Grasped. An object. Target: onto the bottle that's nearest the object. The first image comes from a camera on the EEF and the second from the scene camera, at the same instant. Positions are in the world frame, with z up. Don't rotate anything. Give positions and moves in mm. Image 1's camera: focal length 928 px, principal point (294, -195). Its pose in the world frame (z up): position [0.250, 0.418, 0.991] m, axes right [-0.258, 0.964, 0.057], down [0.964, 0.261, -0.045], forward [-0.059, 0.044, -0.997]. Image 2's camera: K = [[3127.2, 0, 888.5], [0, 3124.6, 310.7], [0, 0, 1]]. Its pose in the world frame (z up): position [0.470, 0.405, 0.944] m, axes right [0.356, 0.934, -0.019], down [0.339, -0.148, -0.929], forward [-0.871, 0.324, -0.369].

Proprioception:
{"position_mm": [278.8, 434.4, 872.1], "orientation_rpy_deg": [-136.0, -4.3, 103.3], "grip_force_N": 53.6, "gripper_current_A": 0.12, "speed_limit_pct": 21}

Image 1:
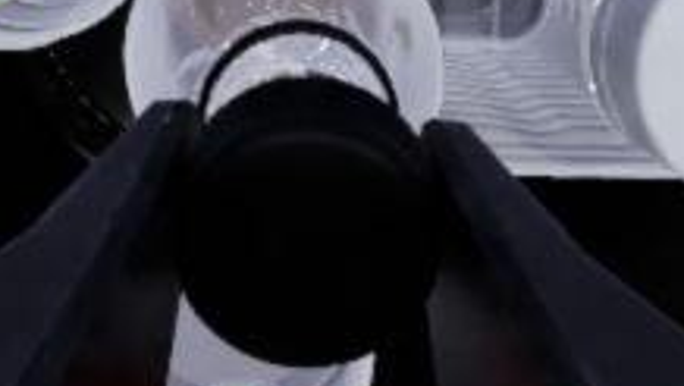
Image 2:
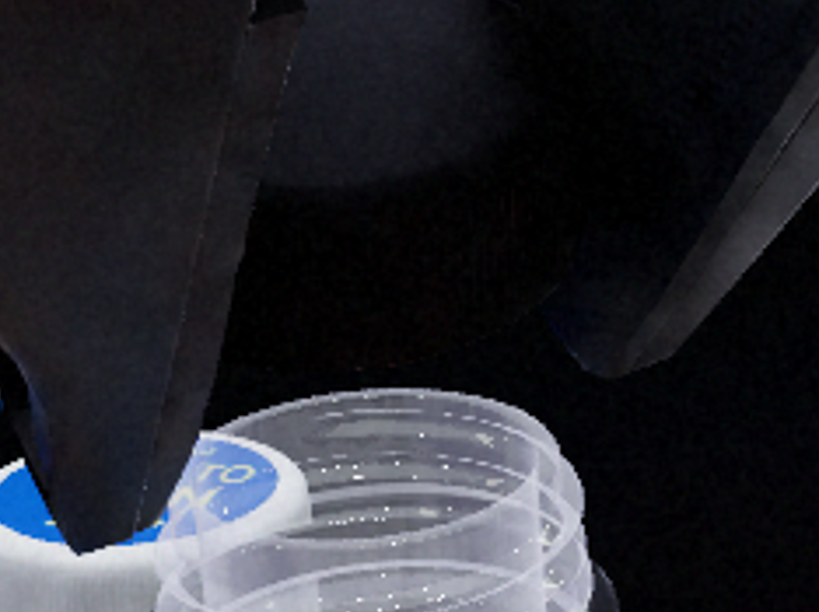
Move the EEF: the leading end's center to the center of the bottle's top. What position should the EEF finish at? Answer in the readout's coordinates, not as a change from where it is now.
[278.7, 434.9, 856.4]

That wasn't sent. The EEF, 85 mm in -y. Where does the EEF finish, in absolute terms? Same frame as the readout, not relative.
[278.8, 349.4, 872.1]
